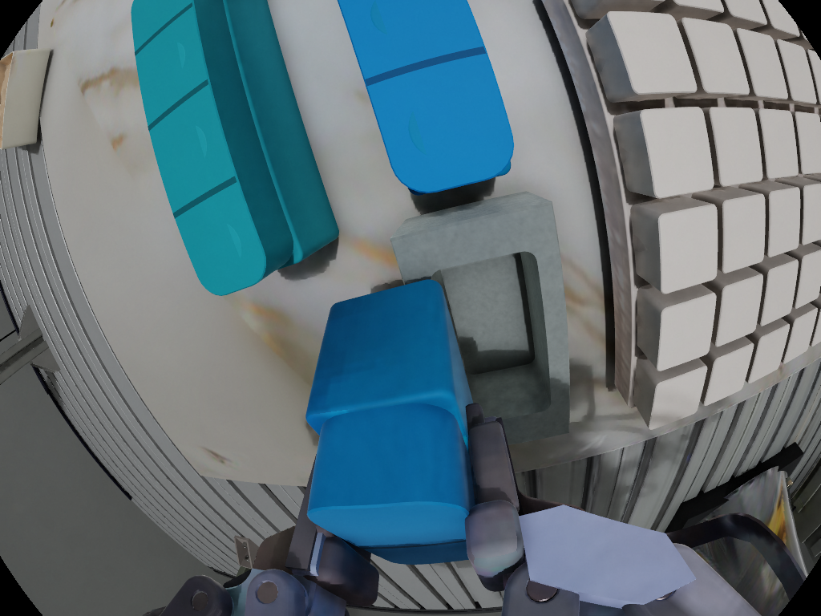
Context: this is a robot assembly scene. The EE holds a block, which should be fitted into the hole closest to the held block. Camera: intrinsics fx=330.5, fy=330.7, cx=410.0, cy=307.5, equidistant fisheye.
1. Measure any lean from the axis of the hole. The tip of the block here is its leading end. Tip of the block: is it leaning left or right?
Left.

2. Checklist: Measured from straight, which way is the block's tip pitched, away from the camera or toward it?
The tip is pitched 12° toward the camera.

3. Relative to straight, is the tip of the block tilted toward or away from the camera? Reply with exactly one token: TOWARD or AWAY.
TOWARD

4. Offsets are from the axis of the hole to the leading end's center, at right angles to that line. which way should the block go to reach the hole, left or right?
right

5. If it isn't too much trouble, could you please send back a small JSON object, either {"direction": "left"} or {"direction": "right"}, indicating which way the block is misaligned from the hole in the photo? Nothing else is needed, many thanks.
{"direction": "left"}

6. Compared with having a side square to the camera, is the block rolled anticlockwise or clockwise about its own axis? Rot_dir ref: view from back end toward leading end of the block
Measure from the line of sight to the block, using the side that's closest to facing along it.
anticlockwise

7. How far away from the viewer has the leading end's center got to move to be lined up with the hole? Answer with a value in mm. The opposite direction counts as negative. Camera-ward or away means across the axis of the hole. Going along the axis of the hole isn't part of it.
-1

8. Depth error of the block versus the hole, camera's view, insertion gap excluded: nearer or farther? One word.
farther

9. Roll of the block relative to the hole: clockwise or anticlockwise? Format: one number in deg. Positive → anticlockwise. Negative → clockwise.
-1
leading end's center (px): (413,369)
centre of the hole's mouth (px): (499,350)
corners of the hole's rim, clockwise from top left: (427,272), (535,248), (551,409), (468,424)
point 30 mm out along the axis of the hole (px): (510,408)
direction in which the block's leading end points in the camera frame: [-0.01, -0.60, 0.80]
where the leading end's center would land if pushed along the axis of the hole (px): (416,353)
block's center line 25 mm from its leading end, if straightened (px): (402,422)
